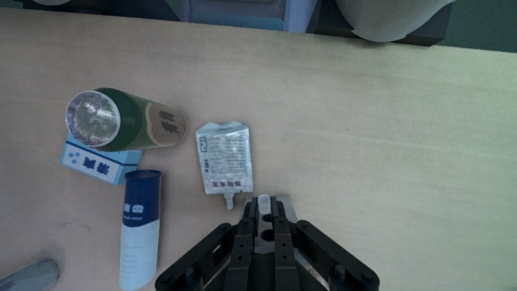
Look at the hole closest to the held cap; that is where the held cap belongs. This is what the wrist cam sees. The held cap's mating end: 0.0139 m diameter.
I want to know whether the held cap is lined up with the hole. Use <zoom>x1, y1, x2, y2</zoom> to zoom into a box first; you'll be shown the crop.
<zoom>200, 150, 300, 250</zoom>
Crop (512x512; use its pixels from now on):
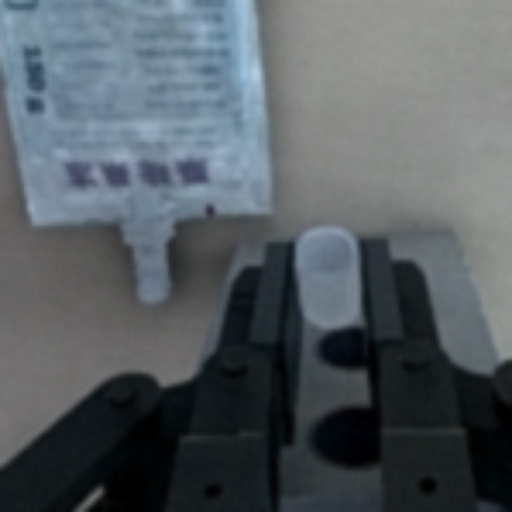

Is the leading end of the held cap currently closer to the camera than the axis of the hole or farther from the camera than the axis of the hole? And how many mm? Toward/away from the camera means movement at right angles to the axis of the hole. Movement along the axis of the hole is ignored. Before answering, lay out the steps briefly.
Leading end at (331, 306), hole at (356, 347)
Gap along the axis ≈ 13.6 mm
Pushed straight in, it lands at (335, 363)
Its miss has a component of 15.1 px closer to the camera
Scale that way ≈ 2.36 px/mm
Offset = 15.1 / 2.36 = 6.4 mm
So: Closer, 6.4 mm

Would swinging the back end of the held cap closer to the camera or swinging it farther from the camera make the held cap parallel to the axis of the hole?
Farther
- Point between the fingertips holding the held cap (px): (329, 295)
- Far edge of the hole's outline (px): (354, 328)
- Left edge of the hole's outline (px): (318, 349)
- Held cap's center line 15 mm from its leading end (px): (326, 259)
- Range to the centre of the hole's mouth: 20.7 cm
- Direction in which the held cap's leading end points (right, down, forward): [0.08, 0.88, 0.46]
